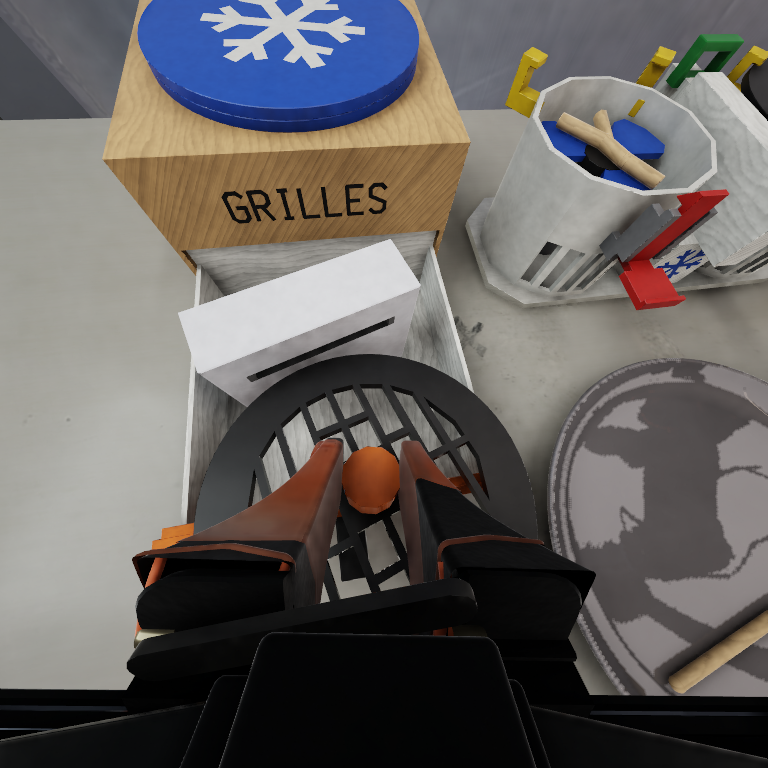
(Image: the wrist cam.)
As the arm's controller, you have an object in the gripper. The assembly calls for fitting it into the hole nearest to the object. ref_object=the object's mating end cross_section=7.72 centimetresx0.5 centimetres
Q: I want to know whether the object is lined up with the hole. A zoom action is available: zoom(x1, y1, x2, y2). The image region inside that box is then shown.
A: zoom(140, 290, 480, 630)
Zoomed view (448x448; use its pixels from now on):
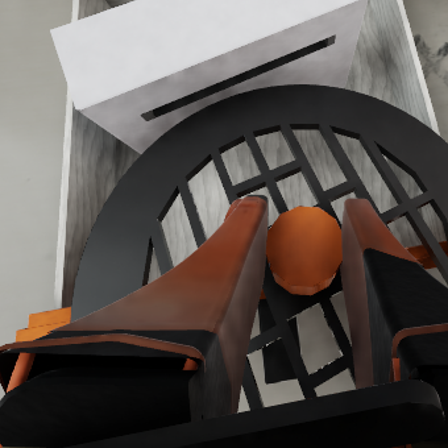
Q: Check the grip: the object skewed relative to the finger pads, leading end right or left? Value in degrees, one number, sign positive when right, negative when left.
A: -28
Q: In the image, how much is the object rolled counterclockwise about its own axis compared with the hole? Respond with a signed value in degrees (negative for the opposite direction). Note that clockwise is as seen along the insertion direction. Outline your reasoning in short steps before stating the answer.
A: Across its leading end, its midline runs from (198, 110) to (264, 88)
Matched to the hole, that would run from (199, 112) to (263, 86)
So it's rolled about 5° clockwise
Answer: -5
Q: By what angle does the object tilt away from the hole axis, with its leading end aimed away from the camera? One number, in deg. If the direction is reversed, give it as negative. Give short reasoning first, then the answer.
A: If it were straight, the object would be seen about 65° from end-on
It's seen about 54° from end-on
Its tail end leans 65 - 54 = 11° toward the camera, so its leading end points away from the camera
Answer: 11
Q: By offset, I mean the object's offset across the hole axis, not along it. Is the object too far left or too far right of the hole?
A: left
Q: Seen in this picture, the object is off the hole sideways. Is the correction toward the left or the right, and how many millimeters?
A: Toward the right, 8.8 mm
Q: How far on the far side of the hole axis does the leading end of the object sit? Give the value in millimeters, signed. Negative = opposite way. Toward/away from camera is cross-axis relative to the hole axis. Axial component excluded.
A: 8.5
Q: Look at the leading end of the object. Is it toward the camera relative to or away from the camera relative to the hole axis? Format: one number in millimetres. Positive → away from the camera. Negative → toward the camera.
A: 8.5
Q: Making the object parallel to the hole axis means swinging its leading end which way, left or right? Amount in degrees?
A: 0°
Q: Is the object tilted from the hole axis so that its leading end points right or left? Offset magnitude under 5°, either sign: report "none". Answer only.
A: none
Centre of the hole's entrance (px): (244, 76)
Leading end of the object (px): (232, 99)
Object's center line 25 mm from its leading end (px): (253, 145)
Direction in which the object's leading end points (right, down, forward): [-0.44, -0.78, 0.45]
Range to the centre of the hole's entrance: 16.6 cm
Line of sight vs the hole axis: 62°
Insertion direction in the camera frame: [-0.45, -0.85, 0.28]
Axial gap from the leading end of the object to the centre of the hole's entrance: 3.2 mm
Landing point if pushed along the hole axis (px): (229, 93)
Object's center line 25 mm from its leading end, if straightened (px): (255, 148)
